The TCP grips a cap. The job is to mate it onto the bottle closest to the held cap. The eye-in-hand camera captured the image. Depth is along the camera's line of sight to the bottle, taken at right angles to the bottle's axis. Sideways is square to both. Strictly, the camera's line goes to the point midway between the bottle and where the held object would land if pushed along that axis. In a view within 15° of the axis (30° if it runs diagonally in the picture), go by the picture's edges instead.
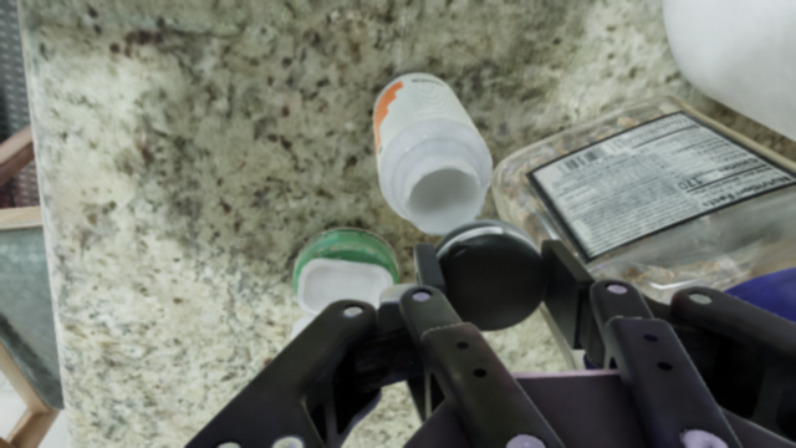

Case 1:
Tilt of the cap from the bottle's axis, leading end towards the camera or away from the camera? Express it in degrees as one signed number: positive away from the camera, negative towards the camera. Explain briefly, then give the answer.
Leading end at [483, 266]
10 mm back along its center line: [488, 282]
If it were straight, that would be at [490, 283]
The difference has a component of 1.6 px towards the camera
At about 2.15 px/mm, that's 1.6 / 2.15 = 0.7 mm
Its rear end leans asin(0.7 / 10) = 4° that way, so its leading end points away from the camera
=> +4
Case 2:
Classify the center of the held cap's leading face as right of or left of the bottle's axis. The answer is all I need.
right
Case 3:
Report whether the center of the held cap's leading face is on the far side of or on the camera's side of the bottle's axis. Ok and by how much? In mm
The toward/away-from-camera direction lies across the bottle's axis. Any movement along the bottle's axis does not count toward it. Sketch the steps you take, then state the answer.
Leading end at [483, 266], bottle at [445, 202]
Gap along the axis ≈ 24.1 mm
Pushed straight on, it lands at [469, 230]
Its miss has a component of 34.9 px away from the camera
Scale that way ≈ 2.07 px/mm
Offset = 34.9 / 2.07 = 16.9 mm
=> far side, 16.9 mm
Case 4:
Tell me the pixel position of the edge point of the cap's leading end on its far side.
[497, 305]
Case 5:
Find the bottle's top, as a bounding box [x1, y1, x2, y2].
[405, 165, 484, 235]
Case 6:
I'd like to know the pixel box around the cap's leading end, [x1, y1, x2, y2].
[429, 218, 538, 308]
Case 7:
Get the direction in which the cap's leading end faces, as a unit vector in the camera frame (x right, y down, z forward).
[0.00, -0.49, 0.87]
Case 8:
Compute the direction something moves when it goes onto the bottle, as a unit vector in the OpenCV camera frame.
[-0.08, -0.53, 0.84]
